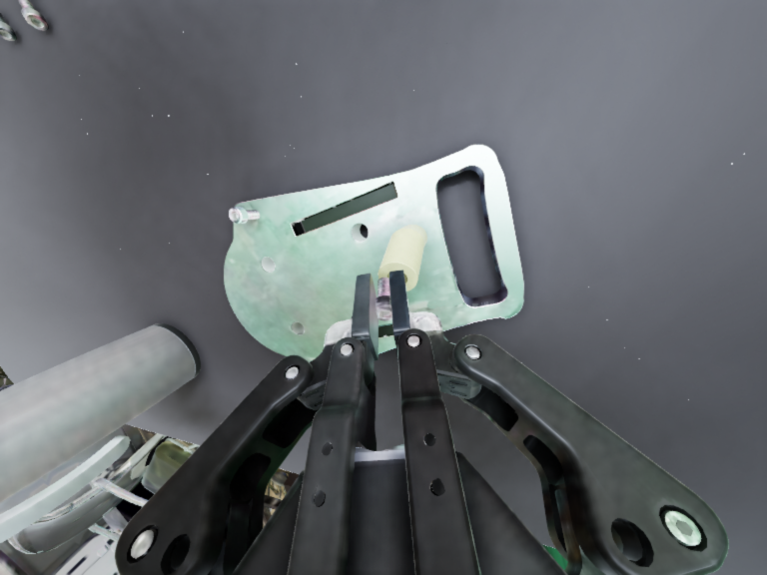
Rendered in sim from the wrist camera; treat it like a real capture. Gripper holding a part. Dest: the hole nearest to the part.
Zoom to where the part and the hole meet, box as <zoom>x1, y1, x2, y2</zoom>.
<zoom>350, 240, 450, 340</zoom>
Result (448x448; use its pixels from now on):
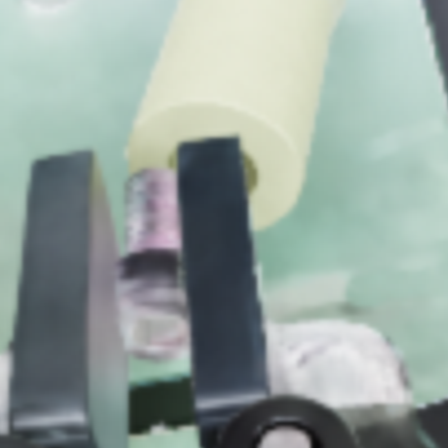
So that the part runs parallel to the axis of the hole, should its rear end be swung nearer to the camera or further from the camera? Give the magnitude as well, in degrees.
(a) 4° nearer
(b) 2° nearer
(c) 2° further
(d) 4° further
d
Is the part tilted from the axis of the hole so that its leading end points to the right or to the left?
Left
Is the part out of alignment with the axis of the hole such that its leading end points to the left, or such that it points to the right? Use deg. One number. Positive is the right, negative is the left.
-14
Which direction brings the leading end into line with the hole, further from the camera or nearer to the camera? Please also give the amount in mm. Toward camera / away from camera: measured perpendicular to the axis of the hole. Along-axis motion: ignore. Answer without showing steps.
4 mm nearer
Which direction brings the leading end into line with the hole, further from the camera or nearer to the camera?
Nearer
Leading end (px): [155, 189]
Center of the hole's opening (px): [212, 171]
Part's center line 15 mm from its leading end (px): [158, 275]
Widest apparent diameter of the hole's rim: 92 px
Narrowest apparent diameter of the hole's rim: 66 px
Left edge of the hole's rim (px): [168, 158]
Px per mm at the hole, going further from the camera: 5.6
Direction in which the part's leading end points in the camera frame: [-0.02, -0.70, 0.71]
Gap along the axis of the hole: 2 mm
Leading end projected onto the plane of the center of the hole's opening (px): [158, 178]
